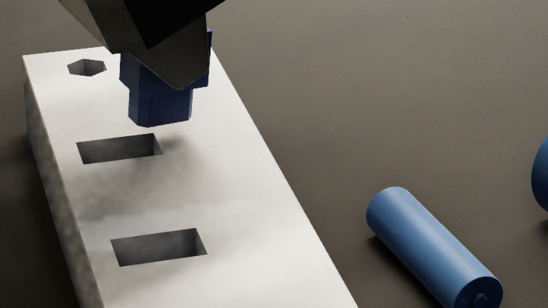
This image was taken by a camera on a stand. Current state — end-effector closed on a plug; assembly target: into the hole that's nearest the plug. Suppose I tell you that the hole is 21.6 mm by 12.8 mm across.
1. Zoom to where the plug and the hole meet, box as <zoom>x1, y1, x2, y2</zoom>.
<zoom>40, 8, 340, 308</zoom>
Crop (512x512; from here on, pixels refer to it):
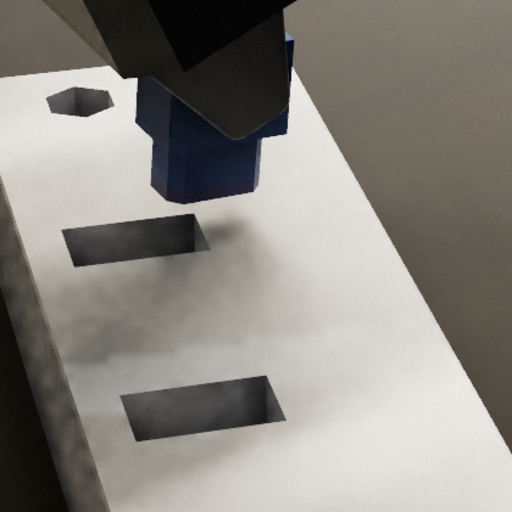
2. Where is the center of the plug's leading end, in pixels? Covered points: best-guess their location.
(207, 187)
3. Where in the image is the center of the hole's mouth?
(135, 239)
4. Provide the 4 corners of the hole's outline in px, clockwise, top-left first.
(60, 229), (194, 213), (210, 250), (74, 267)
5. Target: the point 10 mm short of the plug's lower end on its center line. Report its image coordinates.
(211, 131)
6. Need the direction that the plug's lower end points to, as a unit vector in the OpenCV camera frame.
[-0.09, 0.88, 0.47]
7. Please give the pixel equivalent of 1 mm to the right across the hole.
6.4
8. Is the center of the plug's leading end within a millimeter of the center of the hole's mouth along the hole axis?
No
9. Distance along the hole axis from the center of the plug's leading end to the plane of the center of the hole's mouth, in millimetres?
6.2 mm
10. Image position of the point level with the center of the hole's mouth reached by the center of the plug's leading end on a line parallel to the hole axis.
(208, 221)
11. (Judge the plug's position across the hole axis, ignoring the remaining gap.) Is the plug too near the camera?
No
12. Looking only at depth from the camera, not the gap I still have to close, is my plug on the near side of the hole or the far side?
It's on the far side.
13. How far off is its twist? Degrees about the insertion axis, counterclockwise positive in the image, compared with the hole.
+15
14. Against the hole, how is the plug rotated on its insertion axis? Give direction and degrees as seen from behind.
Anticlockwise 15°
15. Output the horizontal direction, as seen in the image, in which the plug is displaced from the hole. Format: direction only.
right
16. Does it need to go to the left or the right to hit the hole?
left
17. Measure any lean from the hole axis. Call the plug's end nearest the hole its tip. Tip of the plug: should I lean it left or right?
Right.
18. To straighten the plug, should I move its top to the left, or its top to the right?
Top to the left
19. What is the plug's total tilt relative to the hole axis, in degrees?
5
